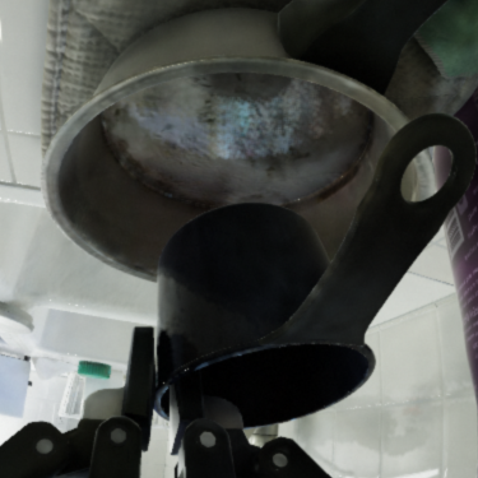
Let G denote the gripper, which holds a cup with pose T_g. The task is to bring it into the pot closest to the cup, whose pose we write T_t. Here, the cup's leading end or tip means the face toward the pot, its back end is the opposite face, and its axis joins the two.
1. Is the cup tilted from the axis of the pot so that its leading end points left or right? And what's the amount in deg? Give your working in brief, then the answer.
Leading end at (239, 262)
50 mm back along its center line: (261, 368)
If it were straight, that would be at (234, 379)
The difference has a component of 24.6 px right
At about 2.69 px/mm, that's 24.6 / 2.69 = 9.1 mm
Its back end leans asin(9.1 / 50) = 10° that way, so its leading end points left
Answer: left, 10°
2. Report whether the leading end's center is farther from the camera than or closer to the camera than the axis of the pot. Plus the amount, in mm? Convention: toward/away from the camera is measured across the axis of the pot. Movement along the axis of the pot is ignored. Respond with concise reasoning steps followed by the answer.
Leading end at (239, 262), pot at (240, 224)
Gap along the axis ≈ 12.7 mm
Pushed straight in, it lands at (240, 236)
Its miss has a component of 12.0 px farther from the camera
Scale that way ≈ 1.16 px/mm
Offset = 12.0 / 1.16 = 10.3 mm
Answer: farther, 10.3 mm
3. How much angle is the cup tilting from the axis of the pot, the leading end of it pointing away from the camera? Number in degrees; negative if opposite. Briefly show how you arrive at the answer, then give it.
If it were straight, the cup would be seen about 65° from end-on
It's seen about 50° from end-on
Its back end leans 65 - 50 = 15° closer to the camera, so its leading end points farther from the camera
Answer: 15
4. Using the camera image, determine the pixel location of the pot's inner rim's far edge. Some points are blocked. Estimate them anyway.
(239, 290)
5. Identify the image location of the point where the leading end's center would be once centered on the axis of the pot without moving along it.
(239, 251)
